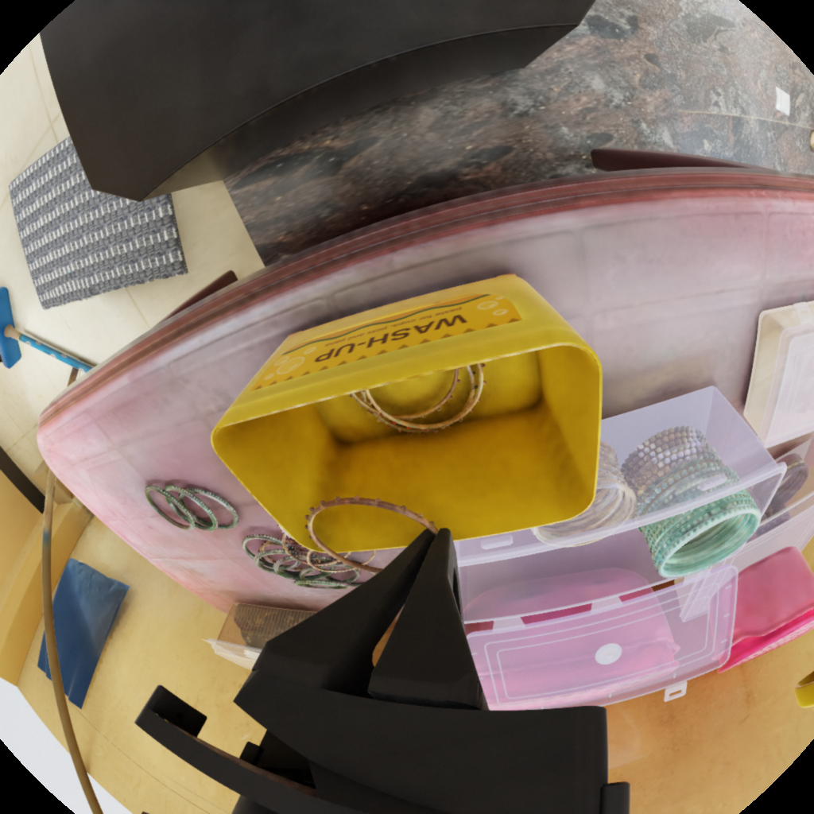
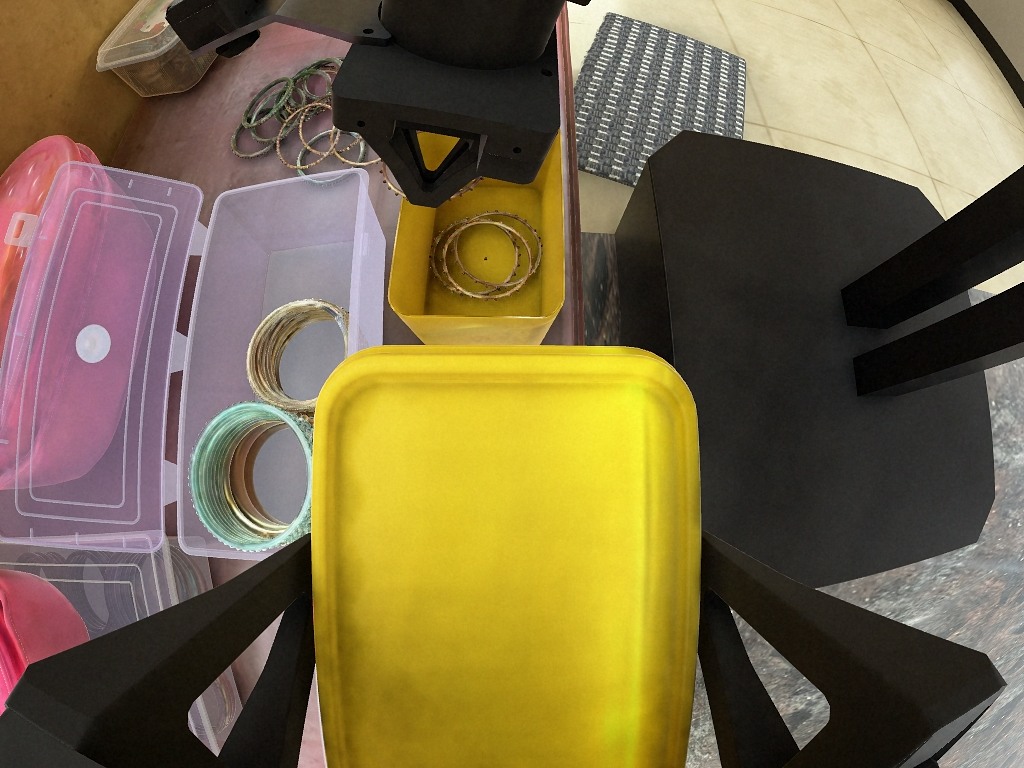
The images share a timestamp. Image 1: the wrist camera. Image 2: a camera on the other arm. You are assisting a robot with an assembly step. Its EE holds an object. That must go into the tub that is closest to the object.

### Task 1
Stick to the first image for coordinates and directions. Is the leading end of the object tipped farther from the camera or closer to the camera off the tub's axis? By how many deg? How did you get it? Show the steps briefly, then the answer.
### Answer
Leading end at [375, 539]
10 mm back along its center line: [370, 560]
If it were straight, that would be at [372, 561]
The difference has a component of 0.0 px closer to the camera
At about 1.15 px/mm, that's 0.0 / 1.15 = 0.0 mm
Its tail end leans asin(0.0 / 10) = 0° that way
Answer: 0 degrees

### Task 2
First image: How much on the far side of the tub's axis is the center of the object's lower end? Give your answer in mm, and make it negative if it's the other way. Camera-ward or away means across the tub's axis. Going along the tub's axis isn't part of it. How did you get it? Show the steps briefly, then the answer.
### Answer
The first image: leading end at [375, 539], tub at [412, 482]
The second image: leading end at [434, 163], tub at [481, 203]
Let g be the gap along the axis, d the offset away from the first image's camera, and s the offset to the right in the first image
s ≈ -11.3 mm
In the first image it looks 23.3 mm out along the axis: 0.77 g + 0.63 d + 0.04 s = 23.3
In the second image it looks -23.3 mm across the axis (right is positive): -0.88 d - 0.48 s = -23.3
Solving: g = 4.1 mm, d = 32.6 mm
Answer: 32.6

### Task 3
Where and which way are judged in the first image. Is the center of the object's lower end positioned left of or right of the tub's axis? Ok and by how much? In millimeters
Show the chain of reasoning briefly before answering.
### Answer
Leading end at [375, 539], tub at [412, 482]
Gap along the axis ≈ 4.0 mm
Pushed straight in, it lands at [376, 530]
Its miss has a component of 30.9 px left
Scale that way ≈ 2.73 px/mm
Offset = 30.9 / 2.73 = 11.3 mm
Answer: 11.3 mm left
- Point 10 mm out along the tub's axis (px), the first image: [410, 507]
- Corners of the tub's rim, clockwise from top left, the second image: [418, 116], [558, 119], [562, 320], [388, 315]
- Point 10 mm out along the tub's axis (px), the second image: [480, 191]
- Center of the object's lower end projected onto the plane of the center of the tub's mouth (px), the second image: [435, 167]

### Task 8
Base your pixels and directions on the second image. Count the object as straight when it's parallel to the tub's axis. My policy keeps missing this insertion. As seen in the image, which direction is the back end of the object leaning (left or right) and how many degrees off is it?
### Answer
Right, 3 degrees

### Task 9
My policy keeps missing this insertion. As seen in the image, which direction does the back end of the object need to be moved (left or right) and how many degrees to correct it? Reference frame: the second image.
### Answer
Left, 3 degrees
